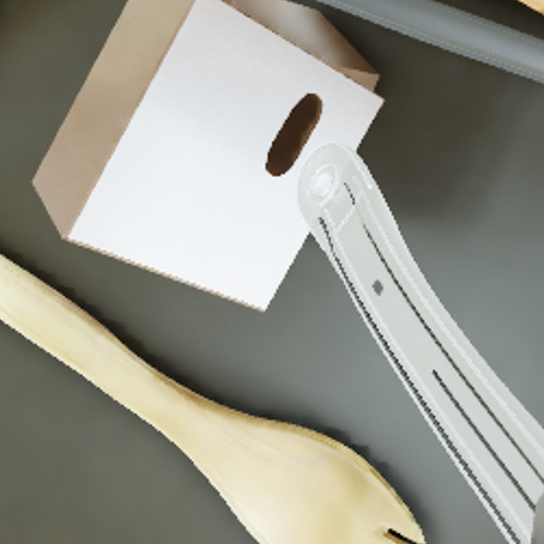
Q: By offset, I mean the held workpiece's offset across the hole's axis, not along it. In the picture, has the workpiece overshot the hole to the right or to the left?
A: It has overshot to the right.

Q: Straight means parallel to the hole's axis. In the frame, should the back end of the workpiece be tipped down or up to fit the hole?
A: up

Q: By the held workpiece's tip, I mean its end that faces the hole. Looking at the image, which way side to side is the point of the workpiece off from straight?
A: Right

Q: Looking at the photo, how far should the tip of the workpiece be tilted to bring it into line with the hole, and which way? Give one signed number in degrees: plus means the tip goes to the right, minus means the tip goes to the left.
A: -5°

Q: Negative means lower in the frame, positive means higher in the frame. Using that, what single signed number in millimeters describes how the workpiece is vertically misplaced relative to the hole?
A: -6.3 mm

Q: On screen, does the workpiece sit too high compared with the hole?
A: No

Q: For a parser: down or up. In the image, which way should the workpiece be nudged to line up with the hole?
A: up
